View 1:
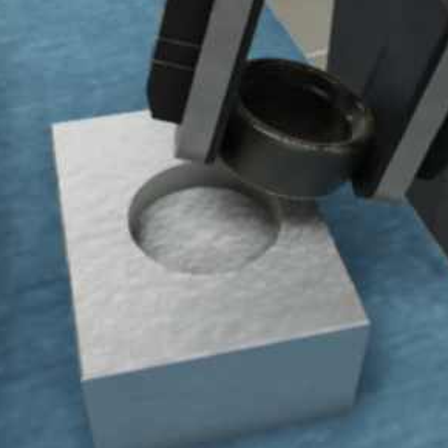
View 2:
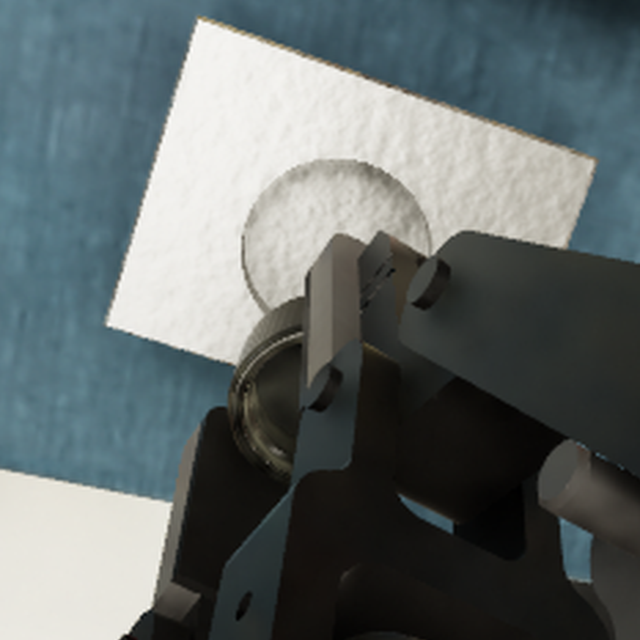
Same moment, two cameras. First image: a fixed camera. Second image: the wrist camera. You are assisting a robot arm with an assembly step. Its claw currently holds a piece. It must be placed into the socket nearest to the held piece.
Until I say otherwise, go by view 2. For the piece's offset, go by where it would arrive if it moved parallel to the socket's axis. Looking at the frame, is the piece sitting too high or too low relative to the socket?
Too low
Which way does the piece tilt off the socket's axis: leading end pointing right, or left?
right
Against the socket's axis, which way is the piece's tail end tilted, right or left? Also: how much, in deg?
left, 3°
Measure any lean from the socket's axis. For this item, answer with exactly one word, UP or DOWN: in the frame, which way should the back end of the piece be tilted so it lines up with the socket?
UP
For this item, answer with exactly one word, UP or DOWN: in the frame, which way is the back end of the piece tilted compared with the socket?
DOWN
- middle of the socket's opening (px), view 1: (204, 214)
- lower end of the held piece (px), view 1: (280, 153)
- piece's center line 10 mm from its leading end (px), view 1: (297, 109)
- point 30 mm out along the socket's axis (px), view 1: (202, 84)
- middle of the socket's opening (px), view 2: (337, 254)
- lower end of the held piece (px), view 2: (333, 370)
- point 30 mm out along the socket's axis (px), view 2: (340, 294)
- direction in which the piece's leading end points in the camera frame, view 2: [-0.04, -0.48, 0.88]
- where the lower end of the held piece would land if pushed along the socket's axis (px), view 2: (332, 356)
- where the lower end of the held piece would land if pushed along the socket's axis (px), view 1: (277, 185)
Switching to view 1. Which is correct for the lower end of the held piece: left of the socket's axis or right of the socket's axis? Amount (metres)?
right, 0.0134 m
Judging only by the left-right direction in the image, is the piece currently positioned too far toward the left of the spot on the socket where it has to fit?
No
